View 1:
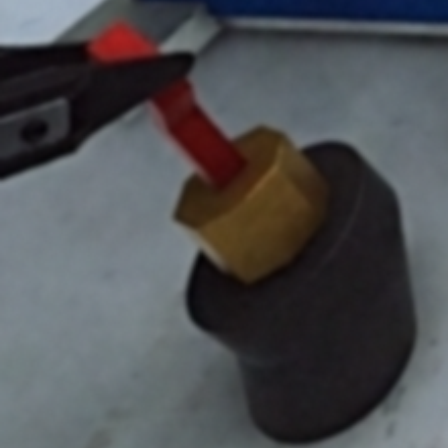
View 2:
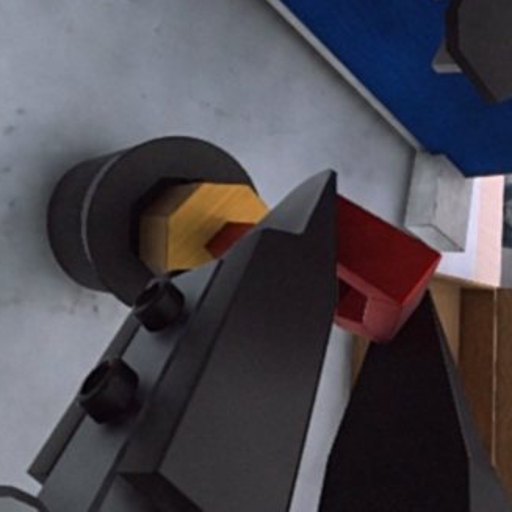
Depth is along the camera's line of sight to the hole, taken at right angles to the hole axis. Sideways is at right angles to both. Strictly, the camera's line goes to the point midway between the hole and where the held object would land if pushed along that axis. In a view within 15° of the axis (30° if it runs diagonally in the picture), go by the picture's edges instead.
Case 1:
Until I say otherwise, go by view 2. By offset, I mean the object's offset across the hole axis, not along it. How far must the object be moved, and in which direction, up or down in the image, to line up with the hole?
1.9 mm up

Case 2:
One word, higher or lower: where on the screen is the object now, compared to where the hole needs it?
lower

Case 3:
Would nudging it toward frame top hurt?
No

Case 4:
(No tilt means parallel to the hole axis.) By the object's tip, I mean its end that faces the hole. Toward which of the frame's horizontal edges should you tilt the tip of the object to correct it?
Toward the top edge

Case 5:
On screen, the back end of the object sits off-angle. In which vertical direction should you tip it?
Down

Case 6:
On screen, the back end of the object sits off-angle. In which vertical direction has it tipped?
Up

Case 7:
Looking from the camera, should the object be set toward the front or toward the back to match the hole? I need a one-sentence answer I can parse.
It should be set toward the front.

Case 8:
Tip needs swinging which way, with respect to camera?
Away from the camera.

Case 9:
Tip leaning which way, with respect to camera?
Toward the camera.
